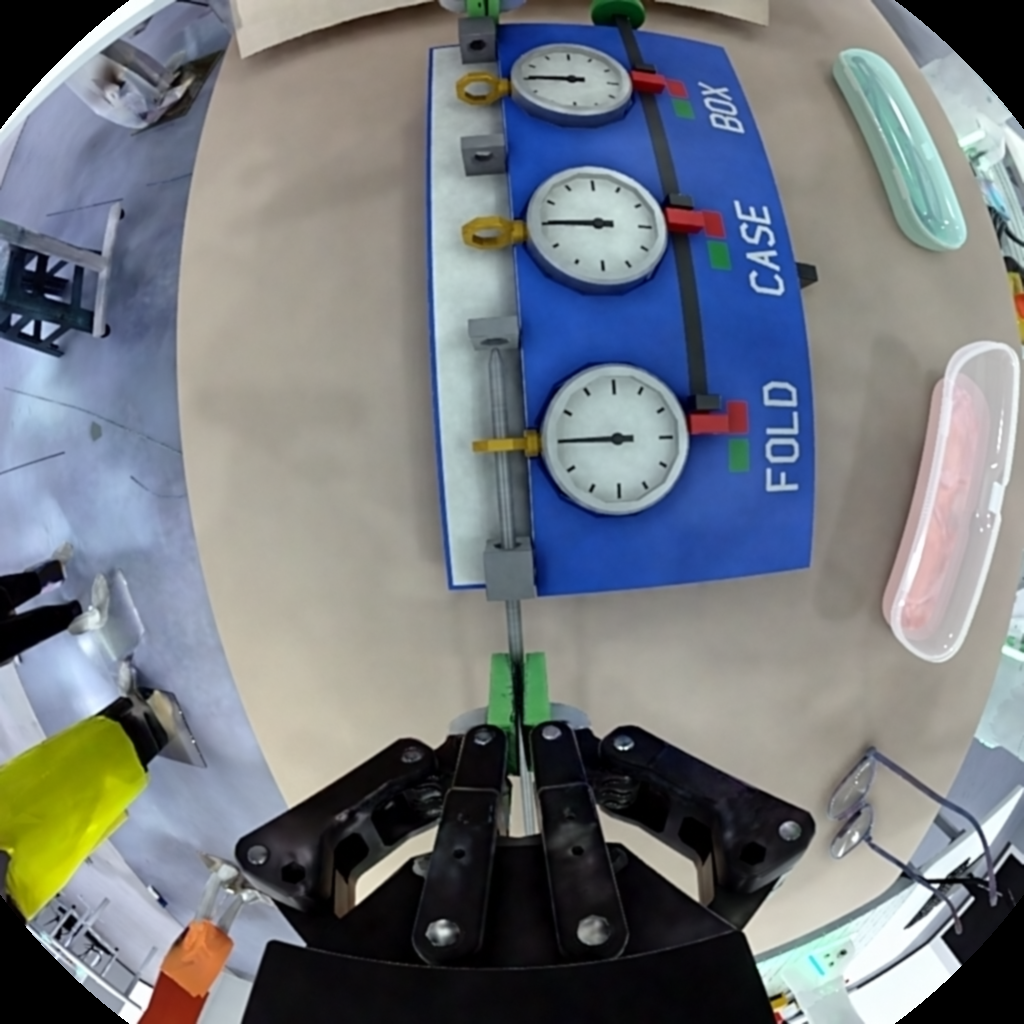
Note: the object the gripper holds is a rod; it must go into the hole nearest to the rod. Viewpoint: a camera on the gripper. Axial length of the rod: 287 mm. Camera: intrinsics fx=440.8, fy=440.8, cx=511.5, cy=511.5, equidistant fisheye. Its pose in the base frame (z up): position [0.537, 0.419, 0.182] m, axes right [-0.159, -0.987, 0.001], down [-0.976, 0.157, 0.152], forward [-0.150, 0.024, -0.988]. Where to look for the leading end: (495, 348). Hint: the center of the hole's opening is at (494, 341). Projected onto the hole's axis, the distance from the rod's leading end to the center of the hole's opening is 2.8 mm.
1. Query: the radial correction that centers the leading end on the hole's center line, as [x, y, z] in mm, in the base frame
[0.1, 0.0, -2.6]
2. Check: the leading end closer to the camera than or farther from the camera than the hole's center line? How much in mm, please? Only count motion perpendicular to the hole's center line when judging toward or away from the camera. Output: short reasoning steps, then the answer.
Leading end at (495, 348), hole at (494, 341)
Gap along the axis ≈ 2.8 mm
Pushed straight in, it lands at (494, 339)
Its miss has a component of 1.8 px closer to the camera
Scale that way ≈ 0.68 px/mm
Offset = 1.8 / 0.68 = 2.6 mm
Final answer: Closer, 2.6 mm
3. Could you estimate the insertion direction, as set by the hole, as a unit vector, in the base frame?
[0.99, -0.10, 0.02]
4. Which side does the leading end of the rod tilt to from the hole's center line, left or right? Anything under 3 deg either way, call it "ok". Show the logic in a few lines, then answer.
Leading end at (495, 348)
50 mm back along its center line: (506, 508)
If it were straight, that would be at (504, 508)
The difference has a component of 1.8 px right
At about 3.2 px/mm, that's 1.8 / 3.2 = 0.6 mm
Its back end leans asin(0.6 / 50) = 1° that way, so its leading end points left
Final answer: ok
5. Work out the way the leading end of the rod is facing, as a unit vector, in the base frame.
[1.00, -0.09, 0.01]
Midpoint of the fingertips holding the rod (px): (517, 676)
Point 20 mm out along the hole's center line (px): (498, 403)
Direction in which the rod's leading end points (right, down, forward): [-0.07, -0.99, -0.16]
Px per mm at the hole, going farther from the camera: 0.7
